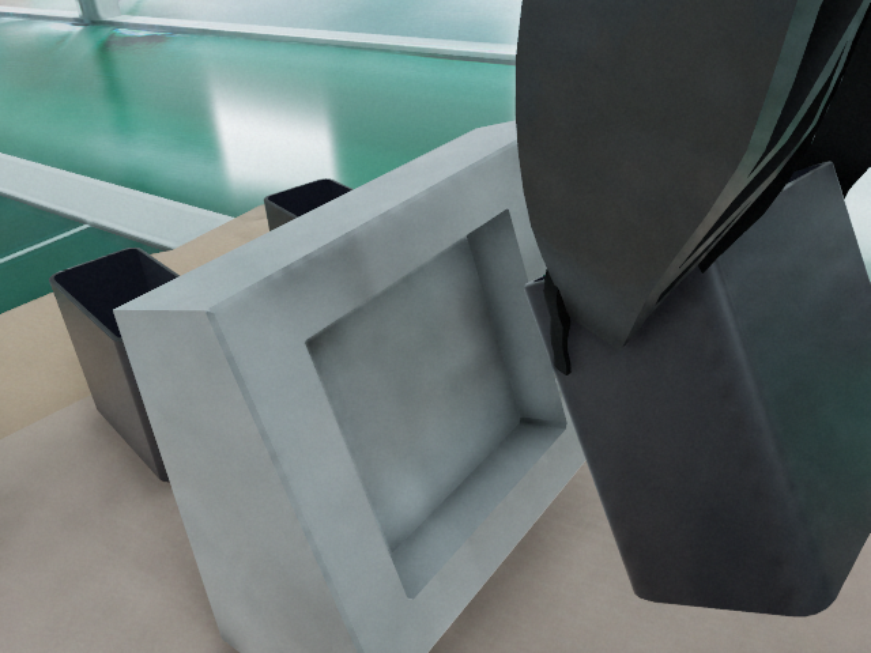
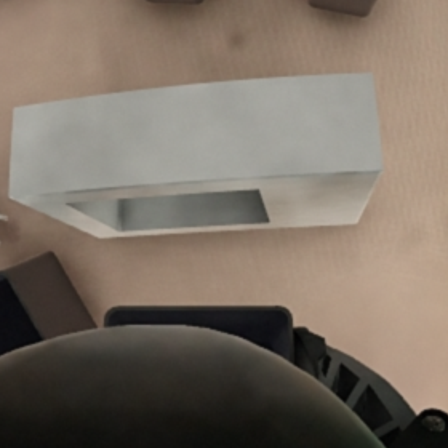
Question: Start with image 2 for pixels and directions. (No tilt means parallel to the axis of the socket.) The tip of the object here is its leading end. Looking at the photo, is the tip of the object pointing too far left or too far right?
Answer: It's pointing too far right.
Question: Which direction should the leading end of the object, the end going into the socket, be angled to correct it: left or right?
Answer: left
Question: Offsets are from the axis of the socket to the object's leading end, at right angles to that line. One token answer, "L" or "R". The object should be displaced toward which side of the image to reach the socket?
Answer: L
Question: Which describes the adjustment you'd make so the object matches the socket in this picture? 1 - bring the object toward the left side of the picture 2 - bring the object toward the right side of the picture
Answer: 1
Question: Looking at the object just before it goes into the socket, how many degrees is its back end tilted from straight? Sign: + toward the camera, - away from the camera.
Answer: +12°
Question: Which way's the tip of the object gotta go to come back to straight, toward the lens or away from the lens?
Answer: Toward
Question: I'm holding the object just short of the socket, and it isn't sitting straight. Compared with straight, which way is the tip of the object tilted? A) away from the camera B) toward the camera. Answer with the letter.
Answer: A
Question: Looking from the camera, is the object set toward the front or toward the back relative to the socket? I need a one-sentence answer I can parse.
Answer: It is set toward the front.
